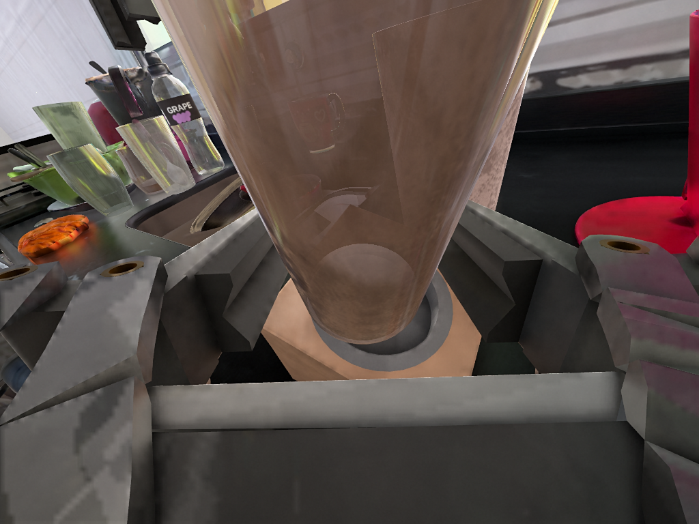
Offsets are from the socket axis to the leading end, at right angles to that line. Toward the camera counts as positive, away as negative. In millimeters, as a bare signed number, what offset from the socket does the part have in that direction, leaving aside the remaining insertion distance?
2.0
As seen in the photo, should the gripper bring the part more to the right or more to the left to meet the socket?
It should bring it more to the right.
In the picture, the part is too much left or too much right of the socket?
Too much left
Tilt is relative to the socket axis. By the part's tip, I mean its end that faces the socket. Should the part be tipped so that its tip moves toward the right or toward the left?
Its tip should move toward the left.
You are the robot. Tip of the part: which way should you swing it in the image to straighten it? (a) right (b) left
b
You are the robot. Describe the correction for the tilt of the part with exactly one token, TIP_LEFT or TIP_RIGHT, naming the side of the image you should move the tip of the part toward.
TIP_LEFT
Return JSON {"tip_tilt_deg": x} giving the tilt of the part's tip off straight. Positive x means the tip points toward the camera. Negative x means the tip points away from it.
{"tip_tilt_deg": 3}
